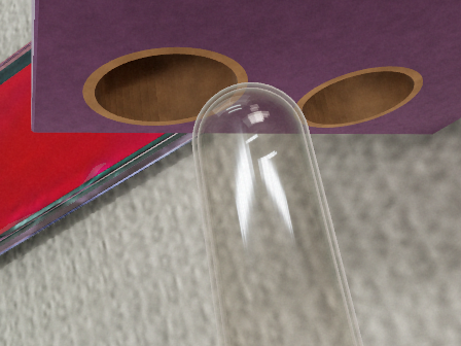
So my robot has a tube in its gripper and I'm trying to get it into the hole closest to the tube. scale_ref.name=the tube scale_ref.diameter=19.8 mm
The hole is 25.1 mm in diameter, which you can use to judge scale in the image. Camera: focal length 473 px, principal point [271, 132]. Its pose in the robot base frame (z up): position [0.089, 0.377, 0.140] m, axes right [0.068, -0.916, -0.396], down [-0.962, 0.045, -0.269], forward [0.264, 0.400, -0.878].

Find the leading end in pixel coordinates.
[241, 91]

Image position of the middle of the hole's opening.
[168, 92]

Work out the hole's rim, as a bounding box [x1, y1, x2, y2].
[94, 54, 237, 121]

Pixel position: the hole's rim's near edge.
[157, 54]

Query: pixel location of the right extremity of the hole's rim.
[237, 82]

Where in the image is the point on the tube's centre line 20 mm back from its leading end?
[262, 197]

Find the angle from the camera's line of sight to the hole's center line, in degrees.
62

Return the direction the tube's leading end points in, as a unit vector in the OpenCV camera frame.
[-0.19, -0.89, 0.42]

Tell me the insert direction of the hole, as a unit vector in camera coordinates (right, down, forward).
[-0.18, -0.91, 0.36]

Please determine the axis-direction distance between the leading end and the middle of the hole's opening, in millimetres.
3

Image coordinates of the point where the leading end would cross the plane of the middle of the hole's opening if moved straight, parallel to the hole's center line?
[239, 78]

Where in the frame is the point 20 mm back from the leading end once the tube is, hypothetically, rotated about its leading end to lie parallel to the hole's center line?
[261, 199]

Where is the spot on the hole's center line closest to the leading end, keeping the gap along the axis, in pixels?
[170, 105]

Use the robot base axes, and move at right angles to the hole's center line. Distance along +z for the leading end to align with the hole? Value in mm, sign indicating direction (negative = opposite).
5

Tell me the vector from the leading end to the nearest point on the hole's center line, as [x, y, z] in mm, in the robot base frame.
[-3.3, 11.6, 4.5]

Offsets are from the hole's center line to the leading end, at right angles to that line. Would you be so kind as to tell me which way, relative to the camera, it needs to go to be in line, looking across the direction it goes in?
Away from the camera

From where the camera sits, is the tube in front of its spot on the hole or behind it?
in front

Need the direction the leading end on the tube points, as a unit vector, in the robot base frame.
[0.95, 0.30, -0.05]

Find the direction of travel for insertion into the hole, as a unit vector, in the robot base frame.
[0.96, 0.27, 0.00]

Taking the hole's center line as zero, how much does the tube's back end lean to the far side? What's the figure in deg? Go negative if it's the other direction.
-4

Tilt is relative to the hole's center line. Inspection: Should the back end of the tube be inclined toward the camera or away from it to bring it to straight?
The back end should be inclined 4° away from the camera.
